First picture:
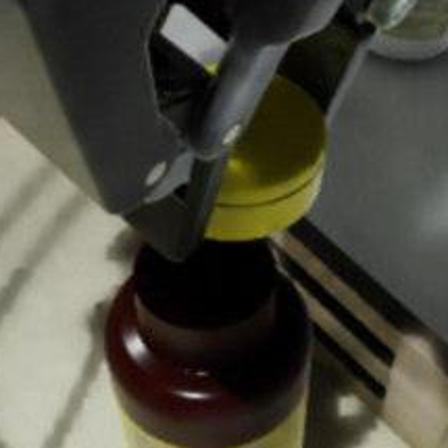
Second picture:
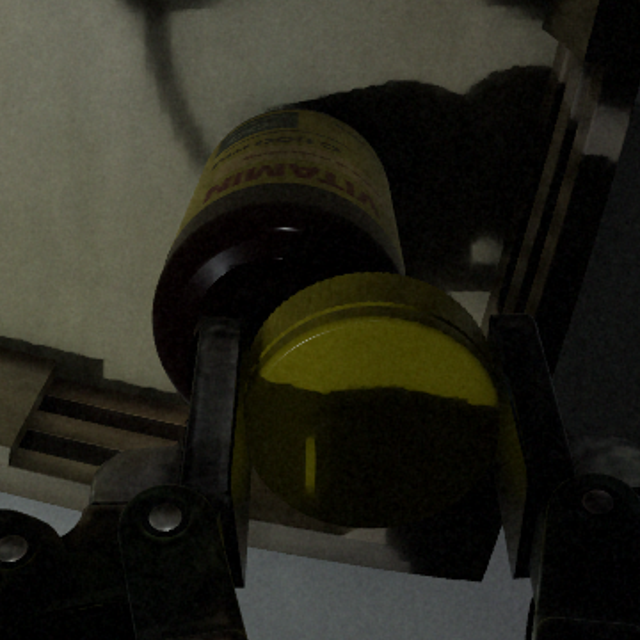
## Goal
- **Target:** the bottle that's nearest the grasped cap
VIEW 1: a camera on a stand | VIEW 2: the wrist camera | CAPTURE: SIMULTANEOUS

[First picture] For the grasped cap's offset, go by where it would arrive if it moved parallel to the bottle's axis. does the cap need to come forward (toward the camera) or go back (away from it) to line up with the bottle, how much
forward, 16 mm
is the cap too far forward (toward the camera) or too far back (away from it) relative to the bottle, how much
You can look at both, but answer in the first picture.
too far back, 16 mm
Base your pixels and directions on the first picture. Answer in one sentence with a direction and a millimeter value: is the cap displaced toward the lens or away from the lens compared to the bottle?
It is displaced 16 mm away from the lens.
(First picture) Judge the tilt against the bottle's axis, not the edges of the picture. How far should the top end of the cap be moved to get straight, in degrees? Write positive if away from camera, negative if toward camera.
+3°
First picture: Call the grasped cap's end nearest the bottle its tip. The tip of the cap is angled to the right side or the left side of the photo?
It is angled to the left side.
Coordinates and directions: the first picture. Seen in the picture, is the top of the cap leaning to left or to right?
right
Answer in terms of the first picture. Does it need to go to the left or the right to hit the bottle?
left
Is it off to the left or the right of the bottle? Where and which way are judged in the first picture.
right
